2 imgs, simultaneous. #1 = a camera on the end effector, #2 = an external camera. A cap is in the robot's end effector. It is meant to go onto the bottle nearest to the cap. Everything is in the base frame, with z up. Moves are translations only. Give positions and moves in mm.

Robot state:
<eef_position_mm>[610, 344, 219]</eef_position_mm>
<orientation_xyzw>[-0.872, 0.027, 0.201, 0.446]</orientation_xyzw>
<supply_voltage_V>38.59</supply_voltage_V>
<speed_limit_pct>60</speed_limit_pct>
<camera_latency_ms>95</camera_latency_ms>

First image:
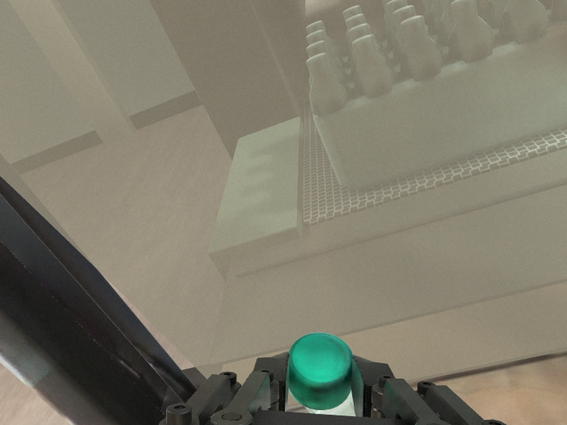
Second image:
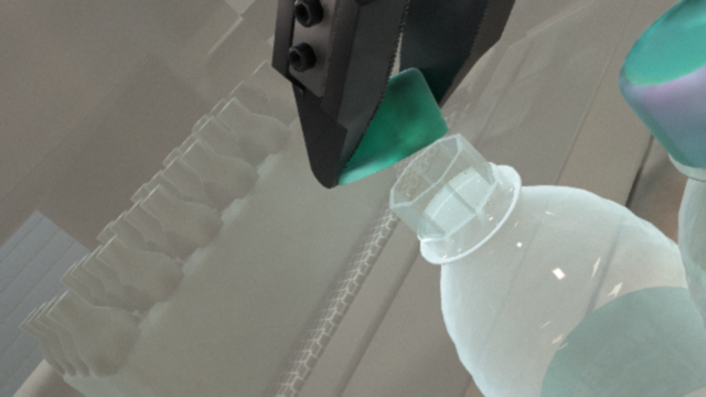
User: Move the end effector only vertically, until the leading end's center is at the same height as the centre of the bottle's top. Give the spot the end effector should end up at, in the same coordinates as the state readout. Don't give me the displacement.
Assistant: [610, 344, 211]
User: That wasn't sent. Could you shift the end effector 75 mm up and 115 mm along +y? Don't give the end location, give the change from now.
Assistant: [0, 115, 75]
